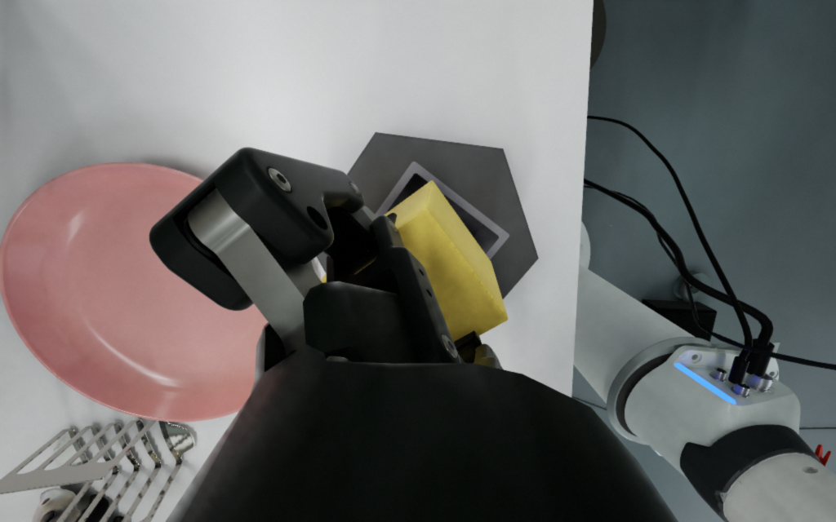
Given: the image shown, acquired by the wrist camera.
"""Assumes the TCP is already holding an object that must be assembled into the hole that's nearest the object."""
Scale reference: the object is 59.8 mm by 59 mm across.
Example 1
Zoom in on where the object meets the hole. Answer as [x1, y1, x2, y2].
[250, 110, 510, 370]
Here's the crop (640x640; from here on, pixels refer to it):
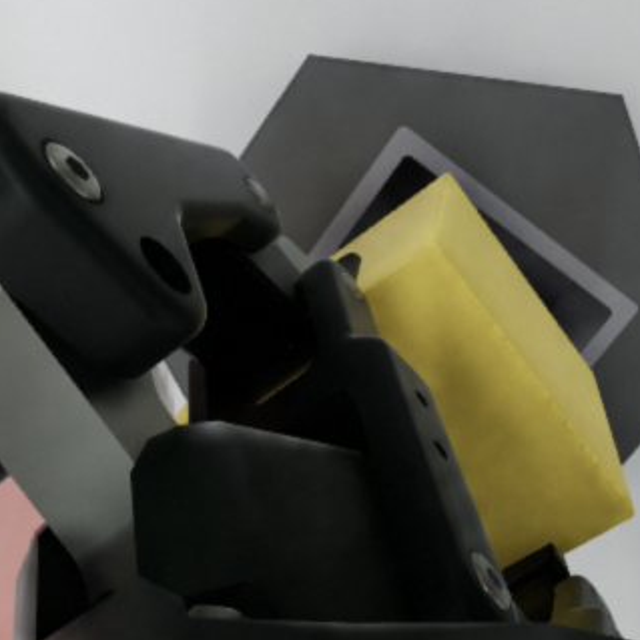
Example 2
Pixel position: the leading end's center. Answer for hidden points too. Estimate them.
(421, 345)
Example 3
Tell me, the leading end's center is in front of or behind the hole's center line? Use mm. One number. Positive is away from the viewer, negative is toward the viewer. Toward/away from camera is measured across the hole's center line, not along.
-2.1
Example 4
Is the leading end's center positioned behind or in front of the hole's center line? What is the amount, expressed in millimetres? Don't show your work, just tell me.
In front, 2.1 mm
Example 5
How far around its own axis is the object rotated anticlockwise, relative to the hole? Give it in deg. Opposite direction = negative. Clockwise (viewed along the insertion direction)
-16
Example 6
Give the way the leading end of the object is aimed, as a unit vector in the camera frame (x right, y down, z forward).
[0.07, -0.39, 0.92]
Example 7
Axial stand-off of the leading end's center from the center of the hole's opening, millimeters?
8.0 mm
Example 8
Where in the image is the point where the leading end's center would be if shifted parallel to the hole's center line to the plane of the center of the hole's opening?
(418, 336)
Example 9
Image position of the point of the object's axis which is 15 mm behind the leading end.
(417, 370)
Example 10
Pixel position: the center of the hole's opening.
(434, 339)
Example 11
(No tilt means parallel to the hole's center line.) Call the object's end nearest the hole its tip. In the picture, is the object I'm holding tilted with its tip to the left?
No
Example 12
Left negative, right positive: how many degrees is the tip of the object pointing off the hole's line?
10°
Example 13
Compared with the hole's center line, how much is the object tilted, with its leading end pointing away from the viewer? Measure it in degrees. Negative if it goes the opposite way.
-2
